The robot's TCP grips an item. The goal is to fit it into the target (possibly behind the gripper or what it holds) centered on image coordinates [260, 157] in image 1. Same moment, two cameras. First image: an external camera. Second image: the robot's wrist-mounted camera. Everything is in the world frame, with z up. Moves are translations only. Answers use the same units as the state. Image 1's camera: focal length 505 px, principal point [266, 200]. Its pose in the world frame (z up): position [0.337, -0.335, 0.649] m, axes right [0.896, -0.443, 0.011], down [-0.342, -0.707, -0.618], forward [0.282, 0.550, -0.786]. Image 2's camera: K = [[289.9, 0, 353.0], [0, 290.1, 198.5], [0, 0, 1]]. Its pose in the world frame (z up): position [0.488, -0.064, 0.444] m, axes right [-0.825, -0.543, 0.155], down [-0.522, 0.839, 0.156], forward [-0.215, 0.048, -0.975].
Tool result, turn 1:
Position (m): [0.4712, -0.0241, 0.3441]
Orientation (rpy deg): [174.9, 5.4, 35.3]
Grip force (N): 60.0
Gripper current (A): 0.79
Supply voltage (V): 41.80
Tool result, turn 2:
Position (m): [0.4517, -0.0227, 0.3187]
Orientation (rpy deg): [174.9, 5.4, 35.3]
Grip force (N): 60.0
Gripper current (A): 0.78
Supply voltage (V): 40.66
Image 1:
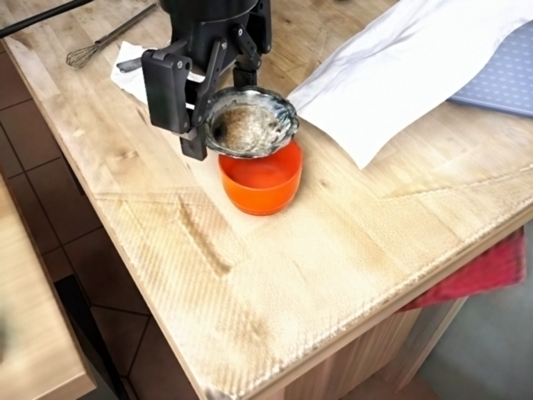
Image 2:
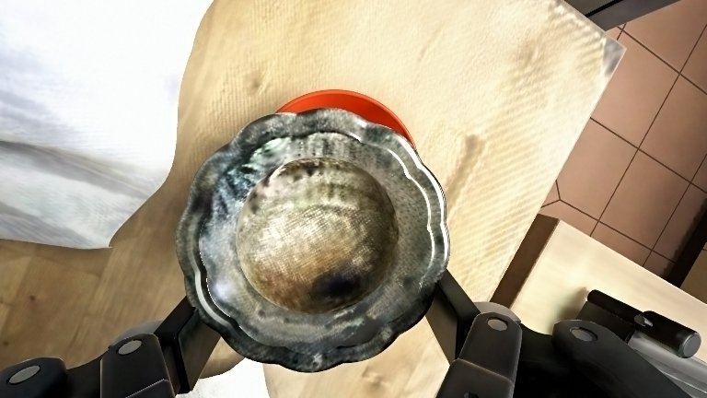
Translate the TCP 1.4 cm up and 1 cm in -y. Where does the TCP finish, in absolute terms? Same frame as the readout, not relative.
[0.4517, -0.0327, 0.3327]

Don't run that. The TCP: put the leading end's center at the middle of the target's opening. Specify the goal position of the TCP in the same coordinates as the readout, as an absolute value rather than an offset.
[0.4554, -0.0436, 0.3180]

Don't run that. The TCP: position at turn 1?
[0.4712, -0.0241, 0.3441]
